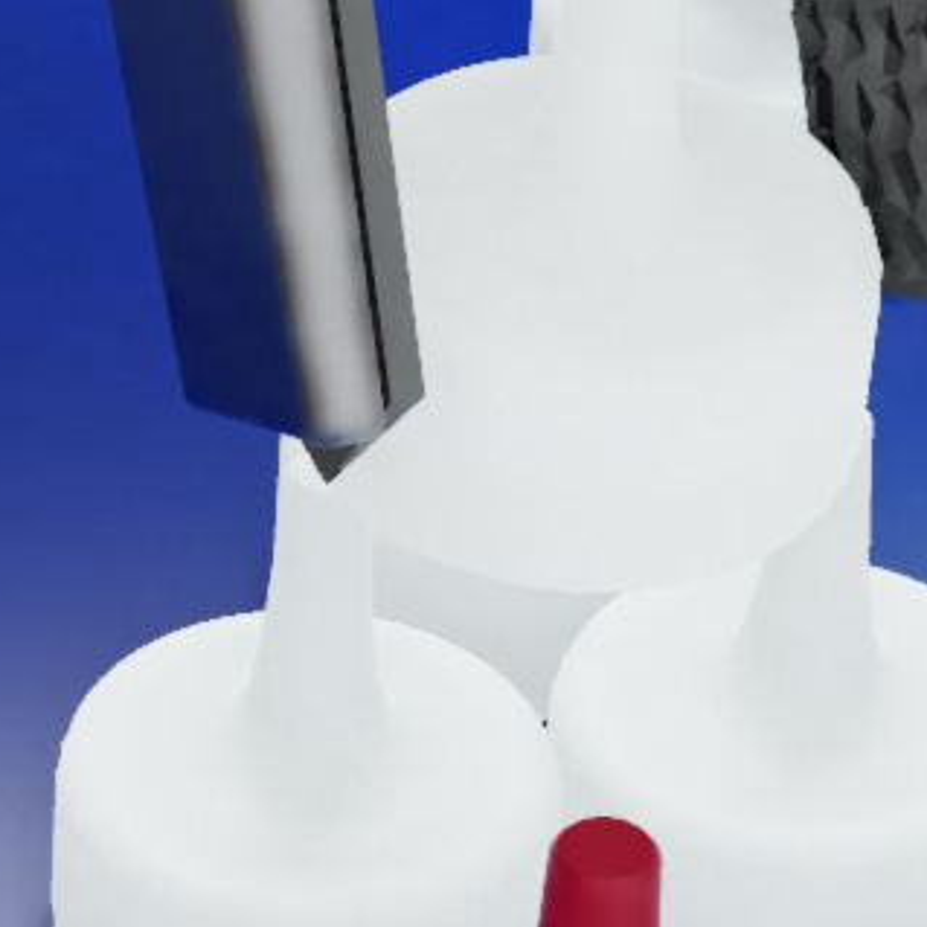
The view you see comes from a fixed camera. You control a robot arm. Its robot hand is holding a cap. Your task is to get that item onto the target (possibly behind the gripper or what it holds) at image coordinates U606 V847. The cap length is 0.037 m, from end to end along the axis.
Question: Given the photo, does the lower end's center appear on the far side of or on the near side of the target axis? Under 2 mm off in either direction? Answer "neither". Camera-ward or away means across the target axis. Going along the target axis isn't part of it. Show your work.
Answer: Lower end at [574, 404], target at [606, 847]
Gap along the axis ≈ 33.5 mm
Pushed straight on, it lands at [539, 846]
Its miss has a component of 4.4 px to the near side
Scale that way ≈ 10.82 px/mm
Offset = 4.4 / 10.82 = 0.4 mm
So: neither

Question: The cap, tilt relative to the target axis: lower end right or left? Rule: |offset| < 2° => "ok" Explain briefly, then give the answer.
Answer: Lower end at [574, 404]
20 mm back along its center line: [605, 132]
If it were straight, that would be at [597, 122]
The difference has a component of 9.2 px right
At about 17.85 px/mm, that's 9.2 / 17.85 = 0.5 mm
Its upper end leans asin(0.5 / 20) = 1° that way, so its lower end points left
So: ok

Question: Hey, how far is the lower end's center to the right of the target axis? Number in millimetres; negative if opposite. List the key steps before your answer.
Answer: Lower end at [574, 404], target at [606, 847]
Gap along the axis ≈ 33.5 mm
Pushed straight on, it lands at [539, 846]
Its miss has a component of 66.4 px left
Scale that way ≈ 16.7 px/mm
Offset = 66.4 / 16.7 = 4.0 mm
So: -4.0

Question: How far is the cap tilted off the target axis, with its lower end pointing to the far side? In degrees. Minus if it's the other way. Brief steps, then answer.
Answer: Lower end at [574, 404]
20 mm back along its center line: [605, 132]
If it were straight, that would be at [597, 122]
The difference has a component of 9.6 px to the near side
At about 10.46 px/mm, that's 9.6 / 10.46 = 0.9 mm
Its upper end leans asin(0.9 / 20) = 3° that way, so its lower end points to the far side
So: 3
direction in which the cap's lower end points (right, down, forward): [-0.07, 0.74, 0.67]
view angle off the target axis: 50°
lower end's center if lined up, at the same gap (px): [644, 405]
